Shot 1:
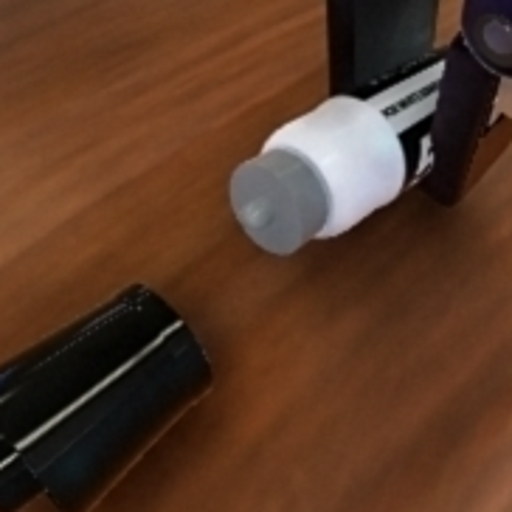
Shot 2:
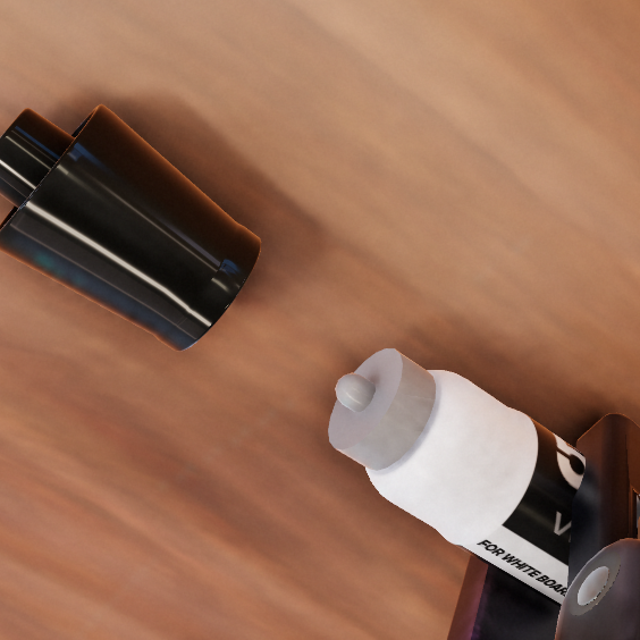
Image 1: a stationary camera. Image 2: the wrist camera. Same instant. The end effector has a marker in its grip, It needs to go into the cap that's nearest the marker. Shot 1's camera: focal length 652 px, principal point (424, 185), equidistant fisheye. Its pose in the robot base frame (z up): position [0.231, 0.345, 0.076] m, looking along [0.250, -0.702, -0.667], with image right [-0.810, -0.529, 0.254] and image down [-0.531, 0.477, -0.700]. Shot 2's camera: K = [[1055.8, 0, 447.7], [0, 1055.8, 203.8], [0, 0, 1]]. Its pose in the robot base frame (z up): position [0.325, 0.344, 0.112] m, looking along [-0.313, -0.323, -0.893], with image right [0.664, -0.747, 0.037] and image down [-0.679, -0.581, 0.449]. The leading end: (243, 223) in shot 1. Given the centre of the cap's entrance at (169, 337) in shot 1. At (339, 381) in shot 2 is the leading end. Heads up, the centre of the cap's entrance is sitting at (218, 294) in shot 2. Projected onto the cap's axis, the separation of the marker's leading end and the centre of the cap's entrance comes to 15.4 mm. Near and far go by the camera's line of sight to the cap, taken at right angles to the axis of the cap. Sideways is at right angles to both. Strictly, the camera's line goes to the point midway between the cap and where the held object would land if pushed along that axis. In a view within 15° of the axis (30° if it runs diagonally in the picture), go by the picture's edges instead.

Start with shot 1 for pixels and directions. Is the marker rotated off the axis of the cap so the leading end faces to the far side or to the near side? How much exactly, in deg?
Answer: near side, 4°
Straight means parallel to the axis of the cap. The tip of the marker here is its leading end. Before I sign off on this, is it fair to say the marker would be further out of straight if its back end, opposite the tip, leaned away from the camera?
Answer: Yes
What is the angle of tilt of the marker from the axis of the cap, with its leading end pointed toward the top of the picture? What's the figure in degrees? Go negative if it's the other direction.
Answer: 2
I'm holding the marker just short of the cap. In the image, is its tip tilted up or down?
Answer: Up
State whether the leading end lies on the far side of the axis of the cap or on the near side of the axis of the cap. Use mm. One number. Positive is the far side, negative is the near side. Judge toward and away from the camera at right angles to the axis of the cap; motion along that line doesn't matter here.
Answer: -3.5
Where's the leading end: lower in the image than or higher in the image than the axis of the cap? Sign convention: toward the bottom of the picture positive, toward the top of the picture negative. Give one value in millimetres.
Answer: -5.6
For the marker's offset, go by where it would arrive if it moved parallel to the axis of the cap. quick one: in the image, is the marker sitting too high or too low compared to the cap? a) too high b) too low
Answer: a
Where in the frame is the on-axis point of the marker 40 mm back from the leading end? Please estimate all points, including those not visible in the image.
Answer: (417, 115)
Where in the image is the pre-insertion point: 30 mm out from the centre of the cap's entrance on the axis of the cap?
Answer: (331, 212)
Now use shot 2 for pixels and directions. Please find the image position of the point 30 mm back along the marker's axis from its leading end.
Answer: (526, 501)
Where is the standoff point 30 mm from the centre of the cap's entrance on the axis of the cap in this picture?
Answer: (415, 434)
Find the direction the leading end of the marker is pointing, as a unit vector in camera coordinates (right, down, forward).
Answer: [-0.73, -0.56, -0.40]
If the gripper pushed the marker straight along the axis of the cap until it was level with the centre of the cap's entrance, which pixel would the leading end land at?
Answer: (229, 303)
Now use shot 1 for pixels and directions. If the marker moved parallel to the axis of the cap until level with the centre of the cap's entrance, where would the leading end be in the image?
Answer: (147, 291)
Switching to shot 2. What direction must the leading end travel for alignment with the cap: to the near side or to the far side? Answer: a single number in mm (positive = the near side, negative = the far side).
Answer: -6.6
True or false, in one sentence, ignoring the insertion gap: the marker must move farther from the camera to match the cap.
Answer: True, it must move farther from the camera.
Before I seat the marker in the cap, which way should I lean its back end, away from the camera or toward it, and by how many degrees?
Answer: Toward the camera, by 3 degrees.
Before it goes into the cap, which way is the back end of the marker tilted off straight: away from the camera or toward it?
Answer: The back end is tilted 3° away from the camera.
